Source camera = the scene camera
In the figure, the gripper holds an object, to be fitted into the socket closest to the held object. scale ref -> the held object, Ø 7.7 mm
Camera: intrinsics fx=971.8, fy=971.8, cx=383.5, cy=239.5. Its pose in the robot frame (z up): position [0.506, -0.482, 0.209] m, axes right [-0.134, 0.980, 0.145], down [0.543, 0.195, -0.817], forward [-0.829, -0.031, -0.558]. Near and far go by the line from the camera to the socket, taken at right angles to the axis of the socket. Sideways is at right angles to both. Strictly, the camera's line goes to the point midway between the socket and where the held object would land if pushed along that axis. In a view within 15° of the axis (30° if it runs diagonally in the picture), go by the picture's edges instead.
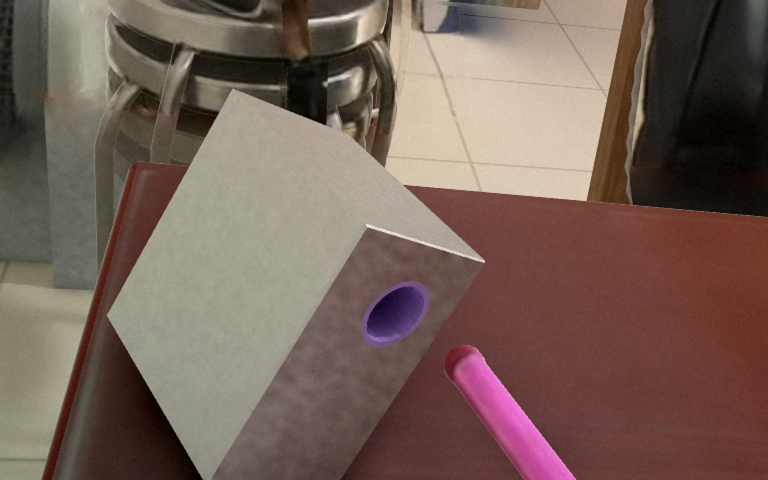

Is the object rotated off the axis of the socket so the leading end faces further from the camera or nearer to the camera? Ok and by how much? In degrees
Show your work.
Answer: Leading end at (457, 355)
20 mm back along its center line: (514, 432)
If it were straight, that would be at (521, 424)
The difference has a component of 1.5 px further from the camera
At about 2.62 px/mm, that's 1.5 / 2.62 = 0.6 mm
Its back end leans asin(0.6 / 20) = 2° that way, so its leading end points nearer to the camera
Answer: Nearer, 2°
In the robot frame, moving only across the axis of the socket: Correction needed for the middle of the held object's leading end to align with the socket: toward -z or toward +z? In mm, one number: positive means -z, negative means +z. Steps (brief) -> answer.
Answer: Move to the right ≈ -3.3 mm, along [-0.50, 0.58, 0.64]
Move further from the camera ≈ -6.2 mm, along [-0.42, 0.49, -0.77]
z: -3.3 × 0.64 + -6.2 × -0.77 = 2.7 mm
Answer: -2.7
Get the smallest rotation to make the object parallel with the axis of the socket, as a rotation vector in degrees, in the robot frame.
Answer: [3, -4, 3]
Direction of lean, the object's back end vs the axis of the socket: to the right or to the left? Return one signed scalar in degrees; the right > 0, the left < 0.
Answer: -5
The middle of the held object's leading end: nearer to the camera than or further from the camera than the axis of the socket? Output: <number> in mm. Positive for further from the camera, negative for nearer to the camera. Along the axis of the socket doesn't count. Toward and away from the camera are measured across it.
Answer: 6.2
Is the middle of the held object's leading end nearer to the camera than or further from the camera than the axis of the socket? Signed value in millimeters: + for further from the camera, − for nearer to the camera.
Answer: 6.2
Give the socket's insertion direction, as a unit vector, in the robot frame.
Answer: [-0.76, -0.65, 0.00]
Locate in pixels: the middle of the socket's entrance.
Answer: (395, 314)
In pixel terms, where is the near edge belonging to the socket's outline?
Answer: (381, 299)
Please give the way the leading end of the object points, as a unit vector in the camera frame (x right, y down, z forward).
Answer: [-0.47, -0.62, 0.63]
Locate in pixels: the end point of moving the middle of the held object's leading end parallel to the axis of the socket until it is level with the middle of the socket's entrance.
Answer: (420, 316)
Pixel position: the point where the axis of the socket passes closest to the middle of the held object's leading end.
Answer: (432, 354)
